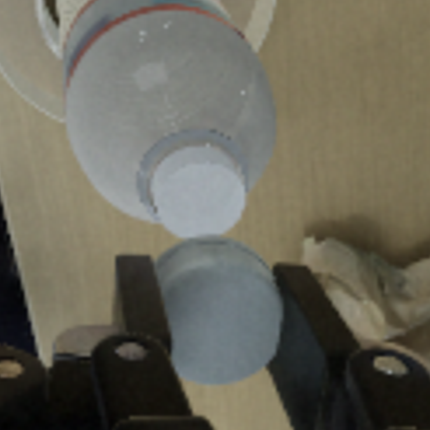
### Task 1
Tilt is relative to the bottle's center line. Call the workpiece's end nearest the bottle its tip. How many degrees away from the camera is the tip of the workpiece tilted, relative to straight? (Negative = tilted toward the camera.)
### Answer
10°

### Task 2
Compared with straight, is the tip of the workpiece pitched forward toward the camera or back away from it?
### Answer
The tip is pitched back away from the camera.

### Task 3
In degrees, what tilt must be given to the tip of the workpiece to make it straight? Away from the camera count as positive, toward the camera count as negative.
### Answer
-10°

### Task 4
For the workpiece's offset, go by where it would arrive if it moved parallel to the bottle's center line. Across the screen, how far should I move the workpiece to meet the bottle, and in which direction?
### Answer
5 mm to the right

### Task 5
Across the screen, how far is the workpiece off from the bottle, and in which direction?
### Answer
5 mm to the left
